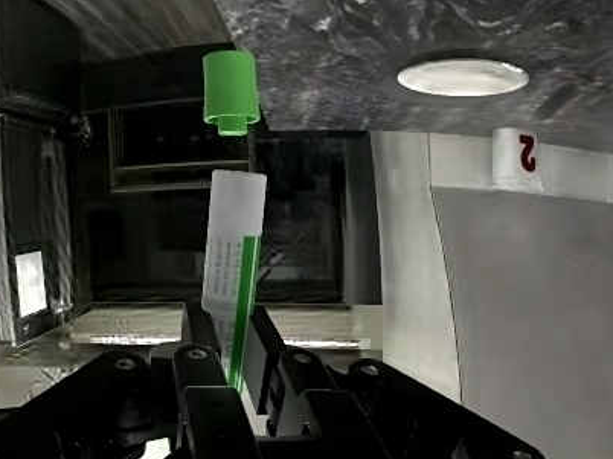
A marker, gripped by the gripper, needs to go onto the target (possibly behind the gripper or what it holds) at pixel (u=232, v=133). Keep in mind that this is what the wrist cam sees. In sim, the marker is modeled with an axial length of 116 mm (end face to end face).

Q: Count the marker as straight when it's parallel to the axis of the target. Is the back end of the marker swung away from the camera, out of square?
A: Yes
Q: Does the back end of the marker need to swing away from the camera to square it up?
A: No
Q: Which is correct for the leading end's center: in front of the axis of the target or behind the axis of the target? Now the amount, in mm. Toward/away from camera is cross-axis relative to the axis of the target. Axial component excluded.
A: Hard to tell from this view: somewhere between 18.0 mm in front and 5.0 mm in front. A closer look or another angle would help.
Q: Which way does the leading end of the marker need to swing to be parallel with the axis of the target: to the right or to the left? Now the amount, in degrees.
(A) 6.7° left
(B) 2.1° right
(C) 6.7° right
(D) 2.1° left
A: A
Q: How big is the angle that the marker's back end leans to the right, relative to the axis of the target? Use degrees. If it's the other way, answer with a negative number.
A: -6.7
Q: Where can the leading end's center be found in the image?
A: (239, 172)
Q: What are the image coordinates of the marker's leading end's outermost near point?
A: (239, 172)
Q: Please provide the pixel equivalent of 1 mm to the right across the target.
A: 3.0
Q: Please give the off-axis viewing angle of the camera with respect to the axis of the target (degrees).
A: 80.6
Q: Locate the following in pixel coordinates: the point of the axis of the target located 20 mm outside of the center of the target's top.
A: (235, 193)
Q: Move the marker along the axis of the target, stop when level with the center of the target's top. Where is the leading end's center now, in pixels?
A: (237, 128)
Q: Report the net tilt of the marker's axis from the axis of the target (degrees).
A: 9.3
